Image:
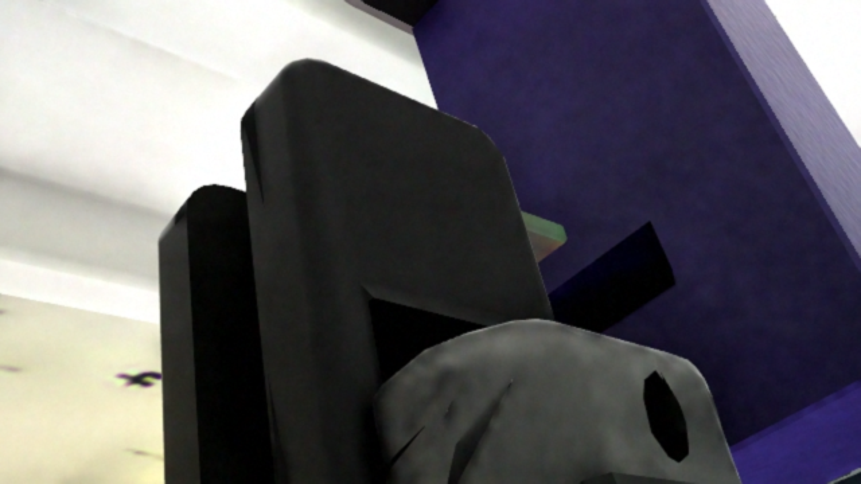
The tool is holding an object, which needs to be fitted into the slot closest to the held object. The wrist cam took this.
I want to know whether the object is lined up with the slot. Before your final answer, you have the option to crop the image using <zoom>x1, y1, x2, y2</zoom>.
<zoom>420, 140, 730, 450</zoom>
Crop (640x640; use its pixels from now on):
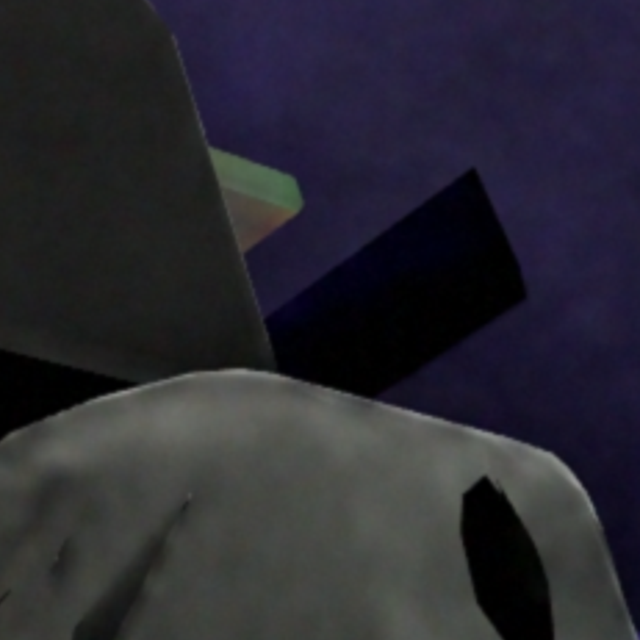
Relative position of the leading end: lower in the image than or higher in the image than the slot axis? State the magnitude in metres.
higher, 0.0008 m
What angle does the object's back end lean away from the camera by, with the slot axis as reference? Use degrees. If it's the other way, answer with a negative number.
1
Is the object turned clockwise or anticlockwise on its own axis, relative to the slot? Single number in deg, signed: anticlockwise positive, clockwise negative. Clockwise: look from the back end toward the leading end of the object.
-1
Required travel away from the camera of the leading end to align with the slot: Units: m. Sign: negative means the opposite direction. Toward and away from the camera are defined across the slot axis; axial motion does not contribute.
-0.0061
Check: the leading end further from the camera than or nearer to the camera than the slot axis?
further
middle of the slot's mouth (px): [379, 313]
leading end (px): [227, 248]
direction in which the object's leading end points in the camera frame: [0.74, 0.22, 0.63]
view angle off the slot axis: 39 deg
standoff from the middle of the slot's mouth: 0.0050 m
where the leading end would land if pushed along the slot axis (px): [292, 269]
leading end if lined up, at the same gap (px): [313, 293]
